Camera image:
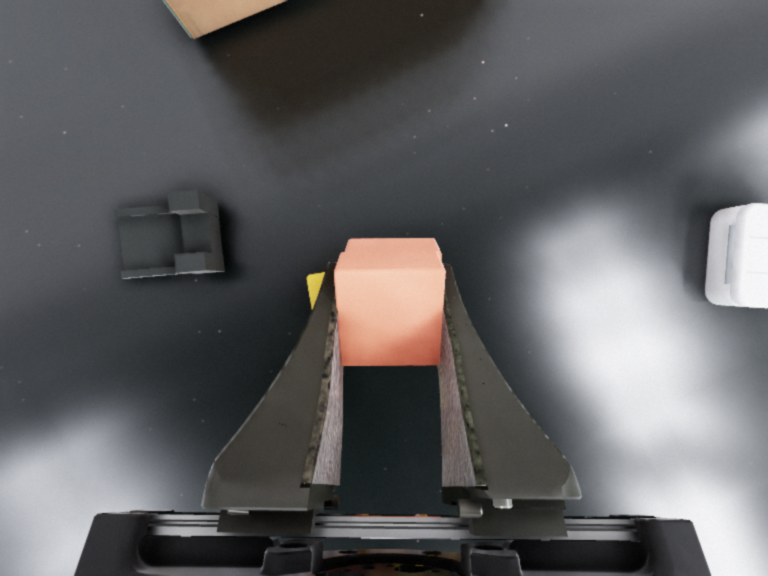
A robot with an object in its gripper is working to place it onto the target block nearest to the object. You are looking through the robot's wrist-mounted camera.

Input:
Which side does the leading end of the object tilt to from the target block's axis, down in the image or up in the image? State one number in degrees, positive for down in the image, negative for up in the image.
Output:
-23
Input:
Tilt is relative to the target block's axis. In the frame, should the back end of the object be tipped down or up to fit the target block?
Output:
up
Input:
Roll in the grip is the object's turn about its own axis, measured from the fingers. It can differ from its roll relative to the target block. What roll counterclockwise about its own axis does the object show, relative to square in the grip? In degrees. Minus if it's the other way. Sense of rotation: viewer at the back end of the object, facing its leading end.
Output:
1
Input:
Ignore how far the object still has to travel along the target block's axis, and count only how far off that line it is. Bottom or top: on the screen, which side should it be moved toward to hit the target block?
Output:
bottom
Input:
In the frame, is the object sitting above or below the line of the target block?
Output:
Above
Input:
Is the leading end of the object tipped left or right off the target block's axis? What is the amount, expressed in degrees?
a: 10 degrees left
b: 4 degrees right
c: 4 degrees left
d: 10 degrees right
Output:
b
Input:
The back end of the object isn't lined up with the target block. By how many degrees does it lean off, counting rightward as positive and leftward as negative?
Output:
-4°
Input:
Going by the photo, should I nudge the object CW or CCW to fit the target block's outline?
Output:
Nudge it 8° CCW.
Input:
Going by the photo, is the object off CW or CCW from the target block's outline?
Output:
It's off 8° CW.
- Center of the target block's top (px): [354, 308]
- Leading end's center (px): [391, 280]
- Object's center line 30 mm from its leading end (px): [393, 317]
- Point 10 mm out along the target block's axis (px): [354, 310]
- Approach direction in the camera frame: [-0.07, -0.03, 1.00]
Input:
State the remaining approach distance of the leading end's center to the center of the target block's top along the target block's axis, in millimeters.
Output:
Unclear from nearly end-on: roughly 0 to 14 mm. A look from the side would settle it.
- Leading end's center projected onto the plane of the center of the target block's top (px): [389, 280]
